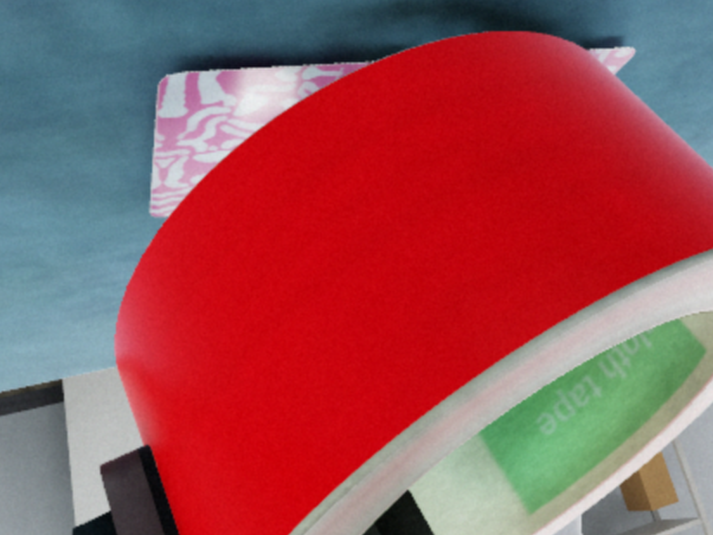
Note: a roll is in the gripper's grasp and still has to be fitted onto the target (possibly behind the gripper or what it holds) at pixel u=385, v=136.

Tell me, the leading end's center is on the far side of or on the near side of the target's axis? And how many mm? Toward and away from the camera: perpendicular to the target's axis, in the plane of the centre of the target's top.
Near side, 3.0 mm
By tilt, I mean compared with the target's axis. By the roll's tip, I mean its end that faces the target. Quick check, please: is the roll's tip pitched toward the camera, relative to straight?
No
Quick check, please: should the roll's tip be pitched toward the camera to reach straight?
Yes
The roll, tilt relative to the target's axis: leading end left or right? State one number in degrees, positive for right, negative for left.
-16
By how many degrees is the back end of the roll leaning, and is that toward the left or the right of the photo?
16°, toward the right.
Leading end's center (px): (399, 258)
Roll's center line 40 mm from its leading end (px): (523, 447)
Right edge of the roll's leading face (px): (619, 134)
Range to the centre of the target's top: 15.5 cm
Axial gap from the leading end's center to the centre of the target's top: 25.4 mm
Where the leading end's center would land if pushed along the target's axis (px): (367, 135)
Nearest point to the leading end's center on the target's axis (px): (418, 257)
